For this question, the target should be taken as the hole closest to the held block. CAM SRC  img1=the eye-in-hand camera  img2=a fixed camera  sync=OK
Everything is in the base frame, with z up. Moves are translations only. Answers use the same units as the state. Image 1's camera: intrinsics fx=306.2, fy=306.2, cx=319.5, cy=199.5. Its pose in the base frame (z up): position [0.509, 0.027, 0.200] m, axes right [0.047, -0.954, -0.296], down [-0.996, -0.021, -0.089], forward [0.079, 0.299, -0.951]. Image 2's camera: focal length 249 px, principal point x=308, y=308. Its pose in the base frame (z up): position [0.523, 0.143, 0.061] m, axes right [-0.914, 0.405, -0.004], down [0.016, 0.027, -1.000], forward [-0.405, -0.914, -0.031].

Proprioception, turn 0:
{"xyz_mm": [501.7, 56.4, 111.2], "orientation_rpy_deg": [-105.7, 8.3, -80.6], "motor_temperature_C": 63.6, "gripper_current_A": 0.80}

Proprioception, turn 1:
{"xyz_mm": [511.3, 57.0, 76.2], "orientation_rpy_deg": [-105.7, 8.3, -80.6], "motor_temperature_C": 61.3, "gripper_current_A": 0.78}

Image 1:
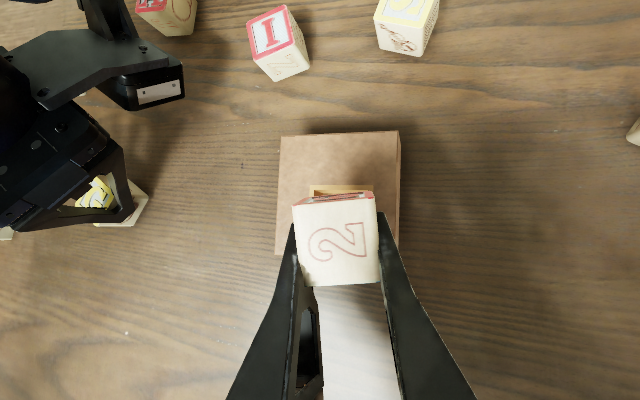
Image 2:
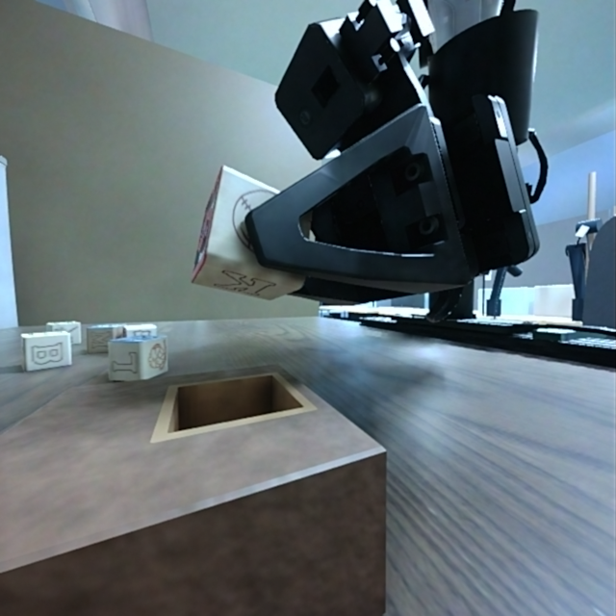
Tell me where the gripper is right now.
[511.3, 57.0, 76.2]
